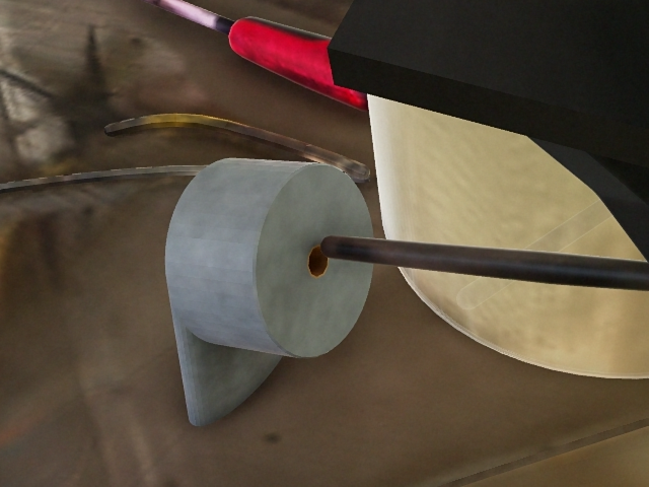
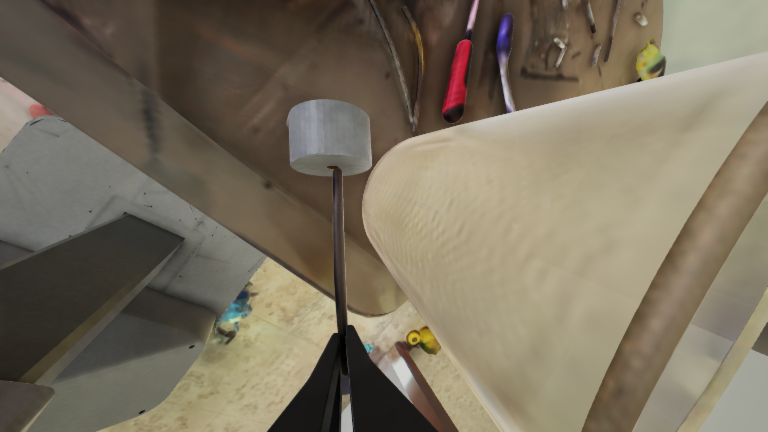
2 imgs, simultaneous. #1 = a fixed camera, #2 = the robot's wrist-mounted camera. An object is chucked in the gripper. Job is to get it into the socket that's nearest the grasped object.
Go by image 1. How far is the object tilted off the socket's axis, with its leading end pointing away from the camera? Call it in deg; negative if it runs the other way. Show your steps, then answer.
Leading end at [322, 246]
50 mm back along its center line: [531, 264]
If it were straight, that would be at [533, 268]
The difference has a component of 2.5 px nearer to the camera
At about 2.58 px/mm, that's 2.5 / 2.58 = 1.0 mm
Its rear end leans asin(1.0 / 50) = 1° that way, so its leading end points further from the camera
Answer: 1
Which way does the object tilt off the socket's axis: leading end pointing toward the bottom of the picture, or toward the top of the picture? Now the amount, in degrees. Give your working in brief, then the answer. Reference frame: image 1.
Leading end at [322, 246]
50 mm back along its center line: [531, 264]
If it were straight, that would be at [533, 268]
The difference has a component of 3.4 px toward the top of the picture
At about 5.35 px/mm, that's 3.4 / 5.35 = 0.6 mm
Its rear end leans asin(0.6 / 50) = 1° that way, so its leading end points toward the bottom of the picture
Answer: 1° down
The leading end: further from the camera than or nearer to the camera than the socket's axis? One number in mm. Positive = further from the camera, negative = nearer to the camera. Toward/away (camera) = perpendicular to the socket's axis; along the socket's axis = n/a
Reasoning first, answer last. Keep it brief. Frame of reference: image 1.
Image 1: leading end at [322, 246], socket at [318, 261]
Image 2: leading end at [337, 168], socket at [332, 167]
Let g be the gap along the axis, d the offset away from image 1's camera, and s the offset downward in image 1
s ≈ -3.3 mm
In image 1 it looks 0.5 mm out along the axis: 0.79 g + 0.61 d = 0.5
In image 2 it looks 2.4 mm across the axis (right is positive): 0.6 d - 0.8 s = 2.4
Solving: g = 0.9 mm, d = -0.4 mm
Answer: -0.4
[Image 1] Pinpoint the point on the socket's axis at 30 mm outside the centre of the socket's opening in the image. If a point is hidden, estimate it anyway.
[438, 275]
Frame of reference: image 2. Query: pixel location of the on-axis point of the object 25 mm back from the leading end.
[339, 216]
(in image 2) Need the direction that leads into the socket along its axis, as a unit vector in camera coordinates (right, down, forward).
[-0.05, -1.00, 0.06]
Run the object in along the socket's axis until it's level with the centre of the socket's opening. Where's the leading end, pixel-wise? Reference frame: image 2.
[337, 166]
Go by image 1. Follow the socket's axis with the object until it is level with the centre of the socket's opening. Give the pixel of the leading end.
[318, 245]
